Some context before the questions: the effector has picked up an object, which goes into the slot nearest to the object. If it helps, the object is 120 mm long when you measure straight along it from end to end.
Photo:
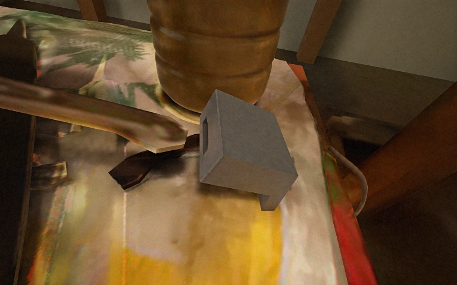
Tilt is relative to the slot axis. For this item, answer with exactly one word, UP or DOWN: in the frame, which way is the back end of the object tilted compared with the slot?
DOWN

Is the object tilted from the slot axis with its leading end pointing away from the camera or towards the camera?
Towards

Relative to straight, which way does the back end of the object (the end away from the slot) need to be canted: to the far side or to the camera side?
Camera side

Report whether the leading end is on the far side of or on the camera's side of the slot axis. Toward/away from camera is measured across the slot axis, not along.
Camera's side
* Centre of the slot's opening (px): (205, 134)
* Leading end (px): (187, 138)
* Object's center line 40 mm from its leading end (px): (59, 111)
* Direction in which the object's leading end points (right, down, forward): [0.91, 0.20, 0.37]

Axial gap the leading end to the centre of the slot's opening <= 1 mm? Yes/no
No
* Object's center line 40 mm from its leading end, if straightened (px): (58, 101)
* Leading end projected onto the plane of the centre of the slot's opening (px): (205, 143)
